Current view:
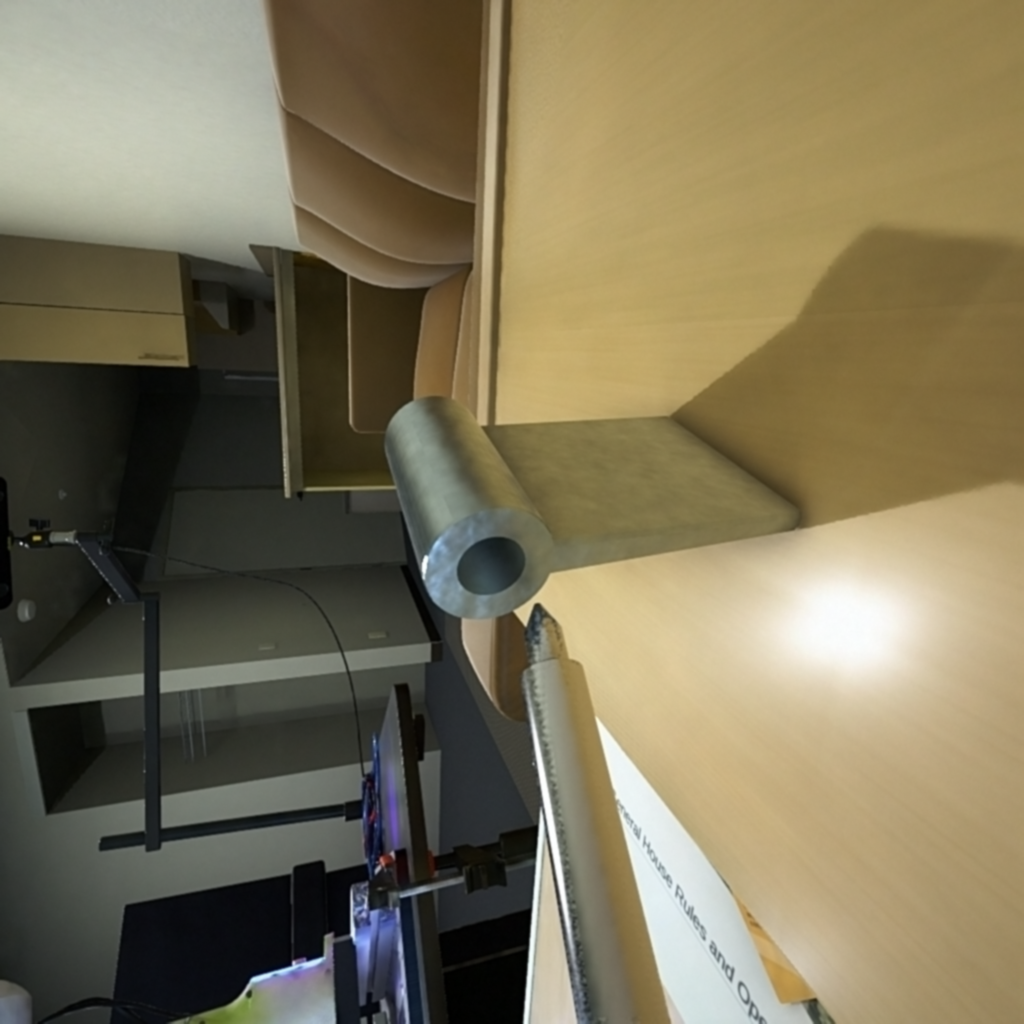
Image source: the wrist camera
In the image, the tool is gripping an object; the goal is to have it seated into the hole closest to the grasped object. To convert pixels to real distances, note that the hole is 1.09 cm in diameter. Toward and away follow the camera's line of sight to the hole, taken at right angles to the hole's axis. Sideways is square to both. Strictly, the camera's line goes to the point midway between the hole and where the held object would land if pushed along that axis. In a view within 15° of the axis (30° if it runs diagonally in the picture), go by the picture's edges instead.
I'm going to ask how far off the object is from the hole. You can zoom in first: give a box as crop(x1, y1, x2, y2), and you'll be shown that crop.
crop(370, 500, 690, 820)
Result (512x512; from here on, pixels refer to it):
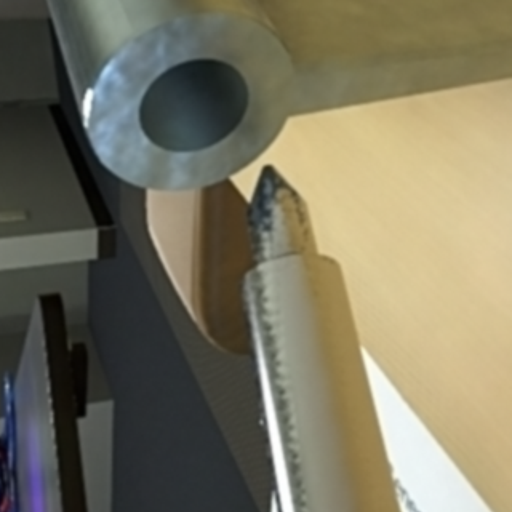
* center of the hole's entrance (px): [194, 106]
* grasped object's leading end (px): [267, 167]
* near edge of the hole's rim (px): [173, 66]
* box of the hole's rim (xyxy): [138, 58, 248, 152]
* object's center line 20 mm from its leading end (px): [308, 365]
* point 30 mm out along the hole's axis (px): [310, 353]
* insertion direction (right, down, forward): [-0.30, -0.50, 0.81]
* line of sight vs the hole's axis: 39°
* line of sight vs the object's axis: 58°
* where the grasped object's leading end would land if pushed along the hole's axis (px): [258, 149]
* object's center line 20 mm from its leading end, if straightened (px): [349, 321]
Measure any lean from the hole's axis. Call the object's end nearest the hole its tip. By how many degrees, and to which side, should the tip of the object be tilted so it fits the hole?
14° to the left
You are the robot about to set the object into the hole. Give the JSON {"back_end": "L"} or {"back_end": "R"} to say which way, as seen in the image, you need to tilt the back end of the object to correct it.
{"back_end": "R"}
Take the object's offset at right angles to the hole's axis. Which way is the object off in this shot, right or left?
It's off to the right.
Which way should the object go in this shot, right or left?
It should go left.
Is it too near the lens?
No
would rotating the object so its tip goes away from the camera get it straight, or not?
yes
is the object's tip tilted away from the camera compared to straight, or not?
no
